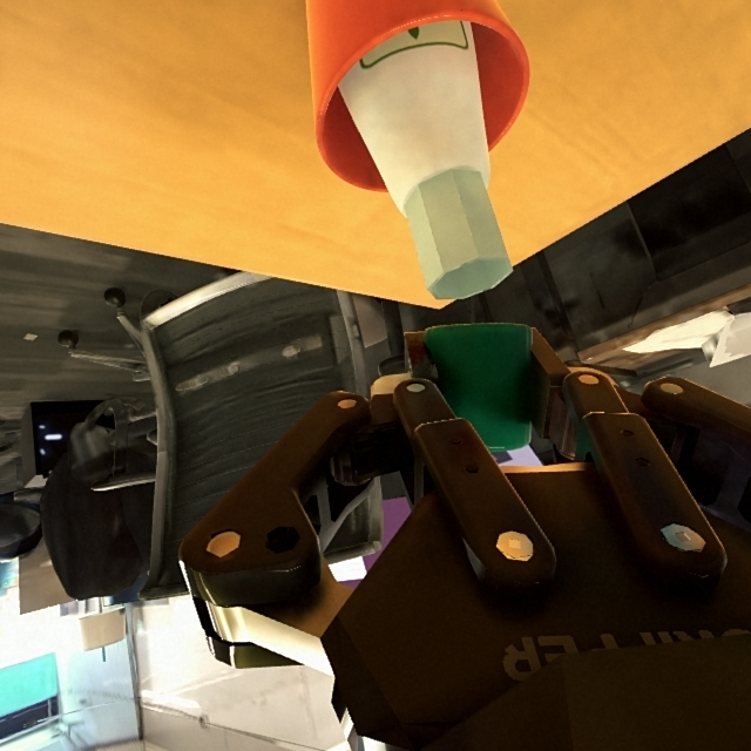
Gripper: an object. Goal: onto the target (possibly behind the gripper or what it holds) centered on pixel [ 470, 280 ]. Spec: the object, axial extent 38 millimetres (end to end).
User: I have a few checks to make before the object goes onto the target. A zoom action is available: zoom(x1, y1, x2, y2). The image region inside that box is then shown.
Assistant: zoom(360, 210, 600, 450)
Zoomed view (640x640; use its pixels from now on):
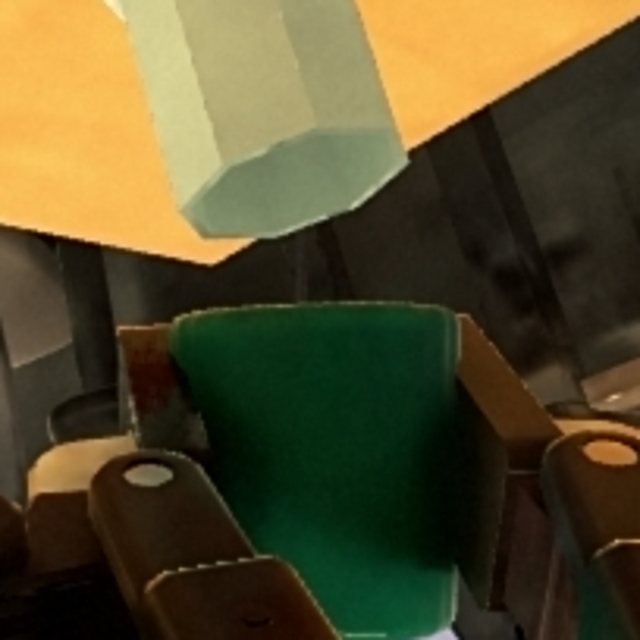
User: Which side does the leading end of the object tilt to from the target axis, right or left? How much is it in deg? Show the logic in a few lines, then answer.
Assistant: Leading end at (310, 312)
30 mm back along its center line: (313, 557)
If it were straight, that would be at (383, 548)
The difference has a component of 71.5 px left
At about 8.55 px/mm, that's 71.5 / 8.55 = 8.4 mm
Its rear end leans asin(8.4 / 30) = 16° that way, so its leading end points right
So: Right, 16 deg
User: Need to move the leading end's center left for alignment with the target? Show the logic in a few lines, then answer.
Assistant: Leading end at (310, 312), target at (294, 188)
Gap along the axis ≈ 15.0 mm
Pushed straight on, it lands at (277, 203)
Its miss has a component of 20.5 px left
Scale that way ≈ 8.3 px/mm
Offset = 20.5 / 8.3 = 2.5 mm
So: No
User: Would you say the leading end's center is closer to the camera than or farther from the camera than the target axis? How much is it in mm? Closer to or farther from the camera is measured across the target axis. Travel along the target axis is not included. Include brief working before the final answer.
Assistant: Leading end at (310, 312), target at (294, 188)
Gap along the axis ≈ 15.0 mm
Pushed straight on, it lands at (277, 203)
Its miss has a component of 9.6 px farther from the camera
Scale that way ≈ 3.16 px/mm
Offset = 9.6 / 3.16 = 3.0 mm
So: Farther, 3.0 mm
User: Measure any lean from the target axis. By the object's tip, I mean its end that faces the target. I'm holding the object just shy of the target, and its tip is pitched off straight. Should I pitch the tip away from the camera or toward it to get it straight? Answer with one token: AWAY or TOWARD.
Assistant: AWAY
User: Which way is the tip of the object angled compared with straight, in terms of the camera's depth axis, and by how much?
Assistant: Toward the camera, 14°
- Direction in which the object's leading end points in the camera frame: [-0.02, -1.00, -0.03]
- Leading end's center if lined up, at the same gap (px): (328, 298)
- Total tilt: 21 deg
